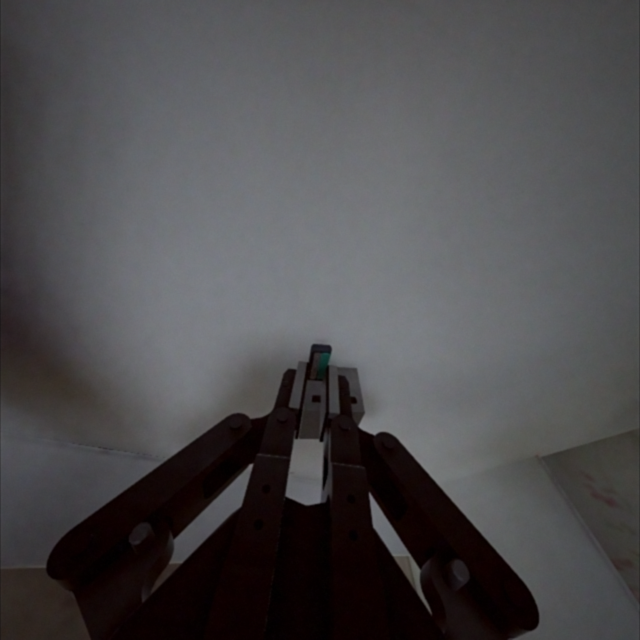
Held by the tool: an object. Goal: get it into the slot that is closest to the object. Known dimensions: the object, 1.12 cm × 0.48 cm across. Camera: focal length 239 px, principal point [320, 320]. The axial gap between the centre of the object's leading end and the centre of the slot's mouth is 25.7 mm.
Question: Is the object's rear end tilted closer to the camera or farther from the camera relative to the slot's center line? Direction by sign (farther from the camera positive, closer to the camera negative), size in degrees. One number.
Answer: -11
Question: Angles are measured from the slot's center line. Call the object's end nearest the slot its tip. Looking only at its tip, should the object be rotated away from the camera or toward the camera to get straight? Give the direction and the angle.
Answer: Toward the camera, 11°
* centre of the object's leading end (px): [314, 377]
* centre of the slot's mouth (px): [319, 398]
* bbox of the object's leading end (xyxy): [306, 373, 323, 381]
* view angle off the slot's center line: 31°
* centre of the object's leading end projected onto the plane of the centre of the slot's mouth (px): [311, 397]
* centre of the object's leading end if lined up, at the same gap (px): [324, 378]
